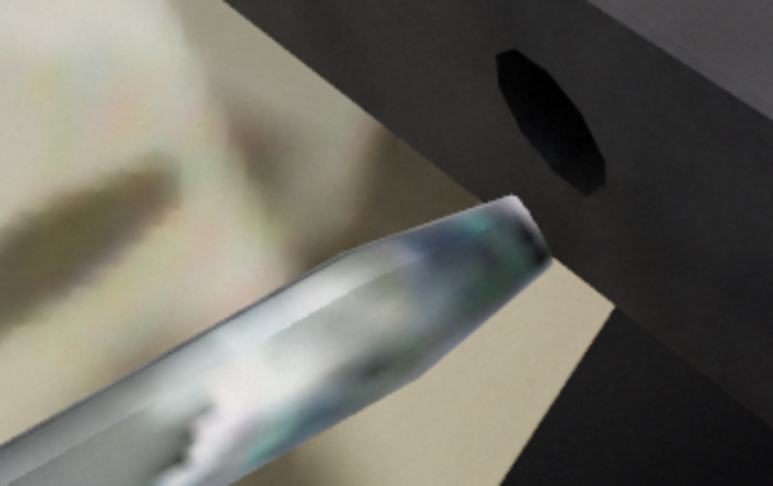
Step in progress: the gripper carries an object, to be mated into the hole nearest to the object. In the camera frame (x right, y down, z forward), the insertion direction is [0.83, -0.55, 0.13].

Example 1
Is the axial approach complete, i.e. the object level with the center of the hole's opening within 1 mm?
no

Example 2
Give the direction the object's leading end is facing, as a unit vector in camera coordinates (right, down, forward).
[0.87, -0.49, -0.05]

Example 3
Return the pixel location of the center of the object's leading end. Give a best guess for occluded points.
(533, 229)

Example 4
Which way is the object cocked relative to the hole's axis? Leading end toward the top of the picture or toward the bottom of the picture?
down

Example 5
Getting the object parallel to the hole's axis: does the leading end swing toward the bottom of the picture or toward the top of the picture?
up

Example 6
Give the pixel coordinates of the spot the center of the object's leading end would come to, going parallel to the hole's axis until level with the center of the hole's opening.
(595, 186)

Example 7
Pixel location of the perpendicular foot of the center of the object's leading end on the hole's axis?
(487, 165)

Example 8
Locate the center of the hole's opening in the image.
(550, 123)

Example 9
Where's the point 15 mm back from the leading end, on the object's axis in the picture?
(321, 348)

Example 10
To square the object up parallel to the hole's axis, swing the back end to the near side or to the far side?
near side

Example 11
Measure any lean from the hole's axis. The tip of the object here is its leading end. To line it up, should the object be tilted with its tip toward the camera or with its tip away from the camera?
Tilt it 10.2° with its tip away from the camera.

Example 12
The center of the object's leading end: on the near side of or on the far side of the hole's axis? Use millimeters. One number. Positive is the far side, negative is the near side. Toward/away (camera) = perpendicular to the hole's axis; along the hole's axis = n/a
-0.1

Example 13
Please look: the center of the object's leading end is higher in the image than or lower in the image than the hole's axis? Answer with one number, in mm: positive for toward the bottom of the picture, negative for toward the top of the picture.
4.8

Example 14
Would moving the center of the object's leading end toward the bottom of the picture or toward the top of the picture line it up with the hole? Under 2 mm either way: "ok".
up
